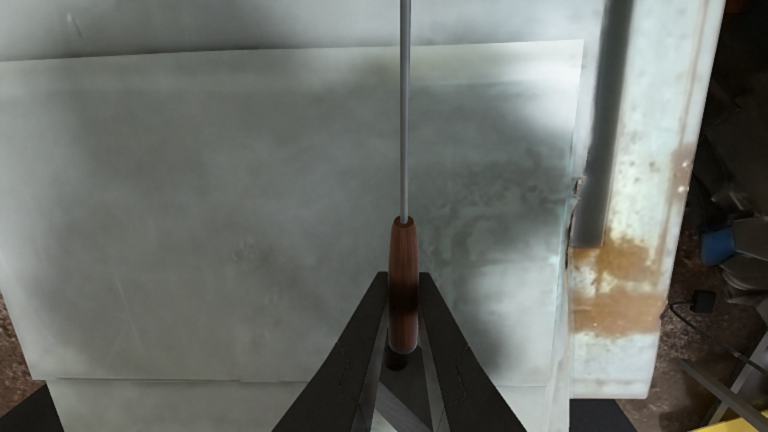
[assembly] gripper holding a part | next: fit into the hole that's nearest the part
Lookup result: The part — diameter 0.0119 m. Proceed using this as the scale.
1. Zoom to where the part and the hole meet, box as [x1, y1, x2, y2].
[310, 260, 450, 400]
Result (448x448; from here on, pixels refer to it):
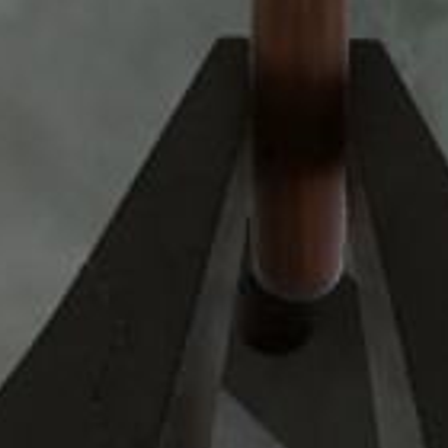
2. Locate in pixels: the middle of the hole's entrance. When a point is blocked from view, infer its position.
[274, 309]
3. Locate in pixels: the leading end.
[297, 267]
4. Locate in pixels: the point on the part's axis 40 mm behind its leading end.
[298, 77]
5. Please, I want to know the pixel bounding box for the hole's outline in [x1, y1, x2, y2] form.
[228, 266, 319, 354]
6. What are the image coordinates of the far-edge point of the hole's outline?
[273, 266]
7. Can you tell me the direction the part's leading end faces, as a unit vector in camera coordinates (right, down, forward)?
[0.03, 0.76, 0.65]
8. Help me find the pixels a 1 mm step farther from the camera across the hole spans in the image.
6.9
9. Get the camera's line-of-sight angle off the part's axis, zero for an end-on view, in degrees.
30°
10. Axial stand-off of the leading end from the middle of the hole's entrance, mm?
12.4 mm
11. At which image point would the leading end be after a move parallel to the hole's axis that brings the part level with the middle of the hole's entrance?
[297, 309]
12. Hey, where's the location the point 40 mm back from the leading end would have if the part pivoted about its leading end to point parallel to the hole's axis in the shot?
[297, 94]
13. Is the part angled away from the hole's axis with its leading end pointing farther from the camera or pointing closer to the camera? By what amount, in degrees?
Closer, 3°
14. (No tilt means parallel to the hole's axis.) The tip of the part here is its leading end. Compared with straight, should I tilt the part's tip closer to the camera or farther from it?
Farther from the camera.
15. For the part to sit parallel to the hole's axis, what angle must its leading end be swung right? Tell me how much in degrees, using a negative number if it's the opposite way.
0
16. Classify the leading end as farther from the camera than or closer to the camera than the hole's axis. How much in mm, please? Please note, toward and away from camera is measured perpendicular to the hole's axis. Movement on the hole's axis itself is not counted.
0.0 mm
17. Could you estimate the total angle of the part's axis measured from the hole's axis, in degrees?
3°
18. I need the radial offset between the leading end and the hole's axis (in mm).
3.2 mm
